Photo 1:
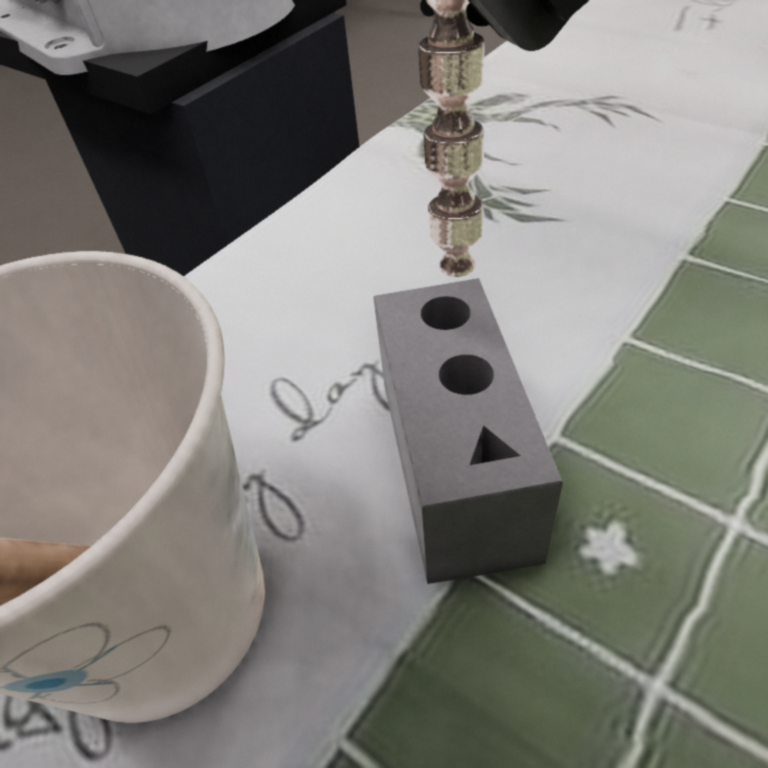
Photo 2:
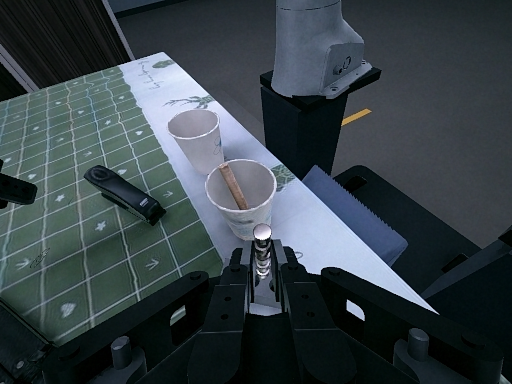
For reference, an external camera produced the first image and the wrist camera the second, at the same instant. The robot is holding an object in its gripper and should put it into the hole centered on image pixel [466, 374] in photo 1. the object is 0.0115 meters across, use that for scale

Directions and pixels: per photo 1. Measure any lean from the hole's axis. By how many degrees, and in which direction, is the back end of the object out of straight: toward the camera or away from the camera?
4°, away from the camera

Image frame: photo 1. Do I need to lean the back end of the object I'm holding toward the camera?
Yes.

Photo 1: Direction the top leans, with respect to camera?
Away from the camera.

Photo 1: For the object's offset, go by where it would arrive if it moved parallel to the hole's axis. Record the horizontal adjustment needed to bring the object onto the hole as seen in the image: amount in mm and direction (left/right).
2 mm right

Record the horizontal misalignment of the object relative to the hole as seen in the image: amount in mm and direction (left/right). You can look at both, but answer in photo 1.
2 mm left

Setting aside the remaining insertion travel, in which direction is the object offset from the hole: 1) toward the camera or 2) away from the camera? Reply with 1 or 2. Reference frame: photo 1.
2

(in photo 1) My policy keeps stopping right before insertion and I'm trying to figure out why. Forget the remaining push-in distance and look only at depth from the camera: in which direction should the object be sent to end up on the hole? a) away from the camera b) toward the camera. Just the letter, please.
b

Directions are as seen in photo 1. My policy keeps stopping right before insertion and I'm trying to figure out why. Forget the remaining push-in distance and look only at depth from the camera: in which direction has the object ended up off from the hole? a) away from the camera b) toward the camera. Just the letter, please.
a
